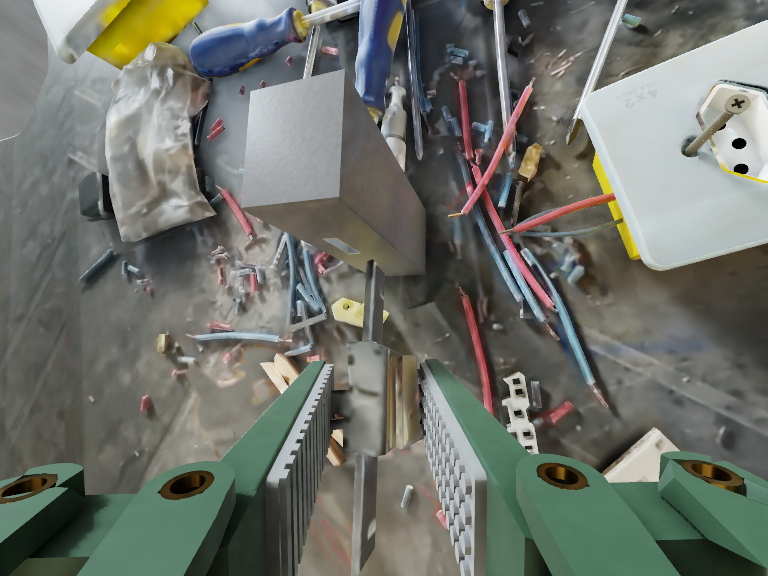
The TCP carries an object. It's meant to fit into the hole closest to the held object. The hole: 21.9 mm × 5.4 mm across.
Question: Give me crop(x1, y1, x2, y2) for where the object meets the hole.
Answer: crop(240, 190, 530, 480)
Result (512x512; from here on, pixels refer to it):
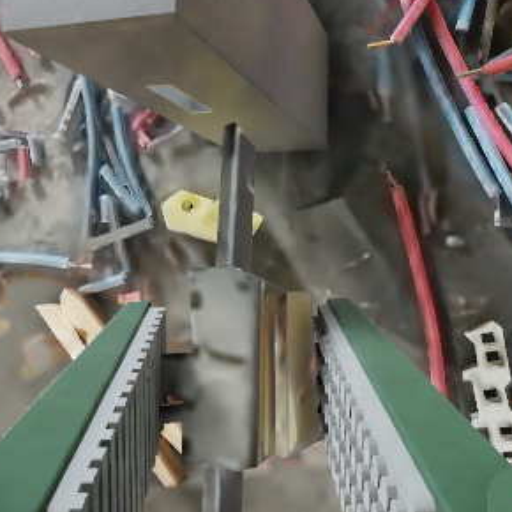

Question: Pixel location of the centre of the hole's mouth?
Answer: (182, 100)

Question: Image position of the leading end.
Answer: (240, 136)

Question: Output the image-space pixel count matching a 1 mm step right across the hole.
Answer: 4.4

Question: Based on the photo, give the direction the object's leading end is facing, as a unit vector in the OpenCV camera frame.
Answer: [0.02, -0.97, 0.26]

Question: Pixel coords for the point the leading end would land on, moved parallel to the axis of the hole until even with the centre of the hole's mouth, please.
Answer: (241, 97)

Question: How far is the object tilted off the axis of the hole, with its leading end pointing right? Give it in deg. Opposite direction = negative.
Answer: +0.2

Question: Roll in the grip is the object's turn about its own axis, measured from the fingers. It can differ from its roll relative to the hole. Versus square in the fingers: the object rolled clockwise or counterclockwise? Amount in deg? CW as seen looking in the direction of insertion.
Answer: 15.1° counterclockwise

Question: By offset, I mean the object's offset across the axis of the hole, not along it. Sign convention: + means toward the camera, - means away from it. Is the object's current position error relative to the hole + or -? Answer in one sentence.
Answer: The error is +.

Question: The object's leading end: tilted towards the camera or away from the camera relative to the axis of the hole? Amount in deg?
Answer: 6.8° away

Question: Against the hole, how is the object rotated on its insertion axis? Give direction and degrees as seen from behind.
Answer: Clockwise 4.4°

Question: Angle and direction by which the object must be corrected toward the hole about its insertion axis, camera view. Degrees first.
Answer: 4.4° counterclockwise

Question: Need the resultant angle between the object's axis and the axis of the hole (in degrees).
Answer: 6.8
